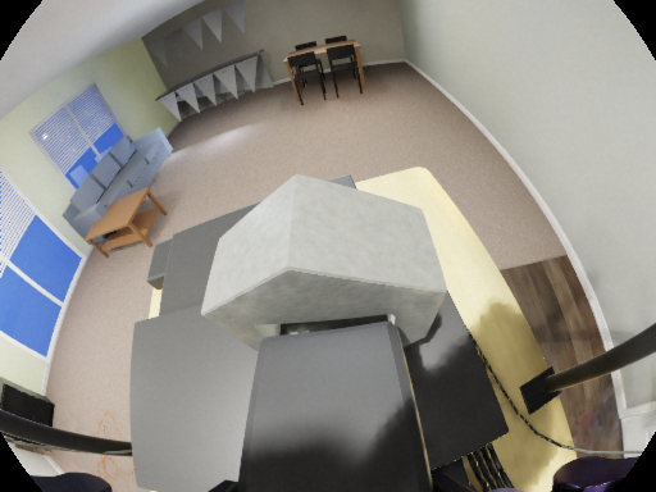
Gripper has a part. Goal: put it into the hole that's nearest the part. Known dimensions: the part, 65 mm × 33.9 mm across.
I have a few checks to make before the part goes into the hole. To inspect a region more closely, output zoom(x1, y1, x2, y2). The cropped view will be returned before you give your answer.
zoom(160, 192, 460, 492)
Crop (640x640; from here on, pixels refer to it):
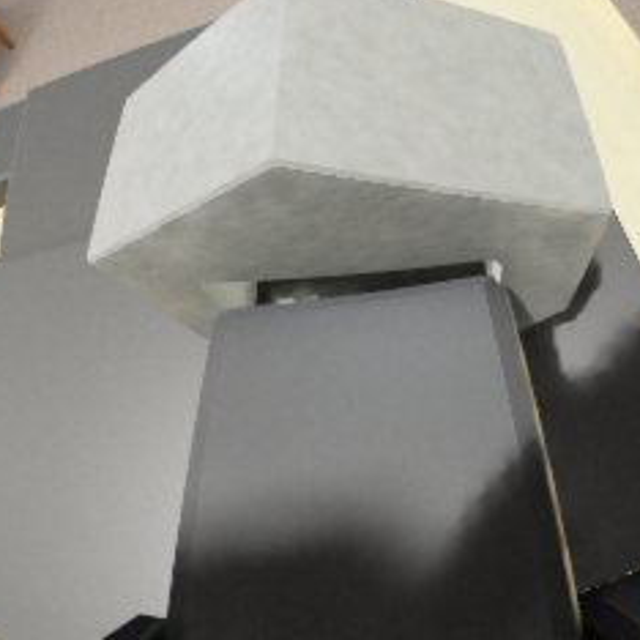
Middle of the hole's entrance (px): (357, 301)
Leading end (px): (365, 330)
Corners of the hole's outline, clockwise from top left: (195, 283), (502, 257), (496, 307), (251, 327)
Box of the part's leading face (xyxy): [217, 266, 497, 373]
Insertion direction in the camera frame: [-0.02, -0.79, 0.61]
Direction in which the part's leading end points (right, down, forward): [-0.02, -0.54, 0.84]
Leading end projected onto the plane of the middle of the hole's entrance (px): (364, 303)
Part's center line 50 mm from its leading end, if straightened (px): (371, 542)
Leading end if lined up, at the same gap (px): (357, 328)
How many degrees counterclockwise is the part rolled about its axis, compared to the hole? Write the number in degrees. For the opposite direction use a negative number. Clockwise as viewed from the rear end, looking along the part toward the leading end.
0
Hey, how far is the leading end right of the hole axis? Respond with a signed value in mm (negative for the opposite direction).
+1.7
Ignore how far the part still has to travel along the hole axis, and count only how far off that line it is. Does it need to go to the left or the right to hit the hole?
left
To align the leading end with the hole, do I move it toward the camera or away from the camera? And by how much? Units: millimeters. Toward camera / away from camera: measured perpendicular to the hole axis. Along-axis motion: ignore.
Toward, 1.8 mm
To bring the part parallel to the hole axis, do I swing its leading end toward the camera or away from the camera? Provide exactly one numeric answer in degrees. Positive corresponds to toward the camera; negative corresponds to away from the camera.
+20
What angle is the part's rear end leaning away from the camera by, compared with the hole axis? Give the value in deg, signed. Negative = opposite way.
-20
